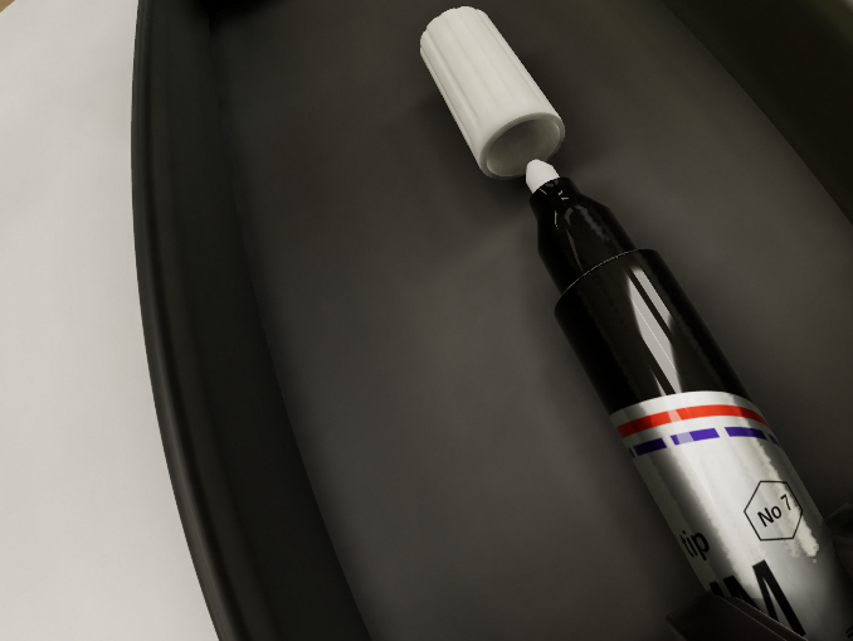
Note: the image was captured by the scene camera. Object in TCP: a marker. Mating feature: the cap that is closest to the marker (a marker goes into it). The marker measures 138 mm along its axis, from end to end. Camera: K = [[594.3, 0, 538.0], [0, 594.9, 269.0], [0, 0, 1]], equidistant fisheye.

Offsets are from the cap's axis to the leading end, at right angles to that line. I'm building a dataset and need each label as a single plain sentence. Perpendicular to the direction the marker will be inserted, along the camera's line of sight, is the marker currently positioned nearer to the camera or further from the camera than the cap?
It is positioned nearer to the camera.

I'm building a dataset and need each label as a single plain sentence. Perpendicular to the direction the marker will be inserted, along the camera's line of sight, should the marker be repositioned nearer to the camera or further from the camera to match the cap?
It should be repositioned further from the camera.

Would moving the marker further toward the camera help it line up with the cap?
No
